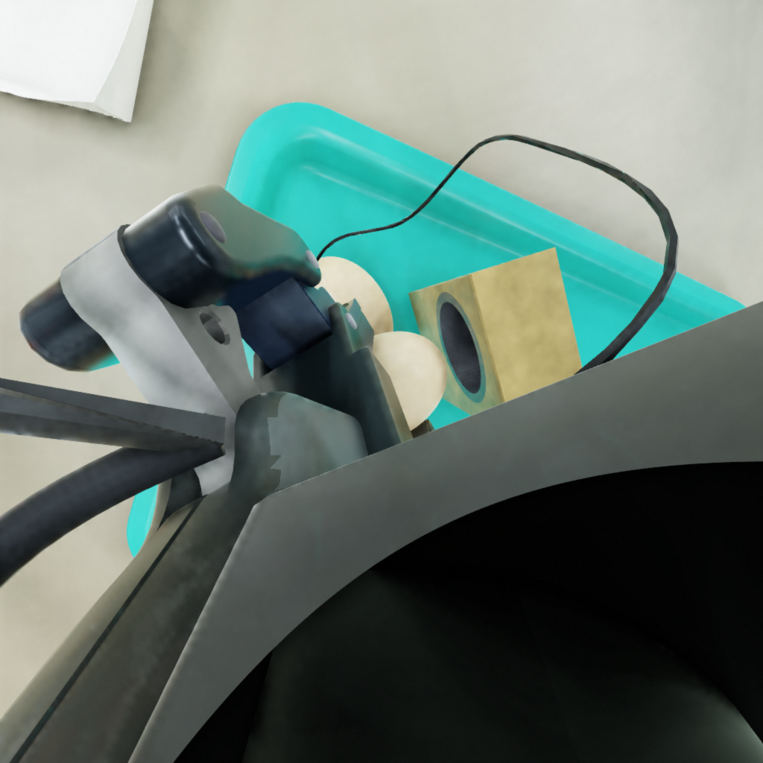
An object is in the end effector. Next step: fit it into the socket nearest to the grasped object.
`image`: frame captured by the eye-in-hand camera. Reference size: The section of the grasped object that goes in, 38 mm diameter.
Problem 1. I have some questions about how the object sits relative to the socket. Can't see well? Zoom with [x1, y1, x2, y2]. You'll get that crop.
[380, 280, 560, 460]
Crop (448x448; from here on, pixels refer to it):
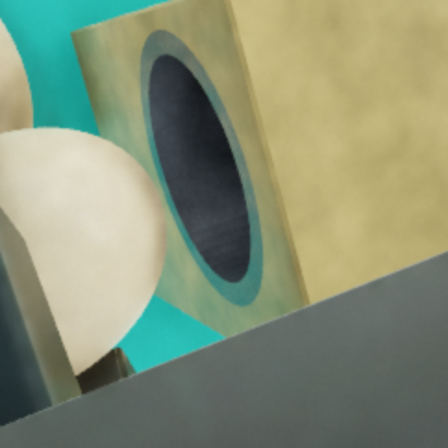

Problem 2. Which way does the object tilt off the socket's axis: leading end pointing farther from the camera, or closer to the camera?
closer

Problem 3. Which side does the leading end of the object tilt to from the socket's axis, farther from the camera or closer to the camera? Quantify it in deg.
2.9° closer

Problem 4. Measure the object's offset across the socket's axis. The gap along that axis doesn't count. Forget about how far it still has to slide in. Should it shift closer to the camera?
No

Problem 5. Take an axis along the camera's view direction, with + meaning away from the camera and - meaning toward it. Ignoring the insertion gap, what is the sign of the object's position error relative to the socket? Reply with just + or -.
-

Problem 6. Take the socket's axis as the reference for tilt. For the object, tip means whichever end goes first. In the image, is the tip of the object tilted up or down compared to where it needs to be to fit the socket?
up

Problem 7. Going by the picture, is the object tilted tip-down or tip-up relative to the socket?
tip-up

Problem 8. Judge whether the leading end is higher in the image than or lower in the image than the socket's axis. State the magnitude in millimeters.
0.5 mm higher

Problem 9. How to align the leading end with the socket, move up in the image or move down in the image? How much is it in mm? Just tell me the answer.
0.5 mm down

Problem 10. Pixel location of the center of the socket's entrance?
x=195, y=170

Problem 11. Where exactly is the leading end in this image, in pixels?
x=150, y=182

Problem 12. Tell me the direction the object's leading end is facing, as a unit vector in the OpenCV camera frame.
[0.86, -0.51, 0.05]

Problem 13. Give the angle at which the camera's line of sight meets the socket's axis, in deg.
72.8

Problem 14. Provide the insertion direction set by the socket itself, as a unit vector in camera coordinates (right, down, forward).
[0.94, -0.32, 0.10]

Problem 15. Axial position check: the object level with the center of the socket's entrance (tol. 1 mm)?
no

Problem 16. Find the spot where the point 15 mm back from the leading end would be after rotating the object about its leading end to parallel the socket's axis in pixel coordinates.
x=67, y=210

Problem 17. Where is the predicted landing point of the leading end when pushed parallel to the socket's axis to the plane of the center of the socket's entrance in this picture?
x=209, y=162

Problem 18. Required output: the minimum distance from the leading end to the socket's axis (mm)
8.7

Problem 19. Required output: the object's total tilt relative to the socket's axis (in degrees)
12.6
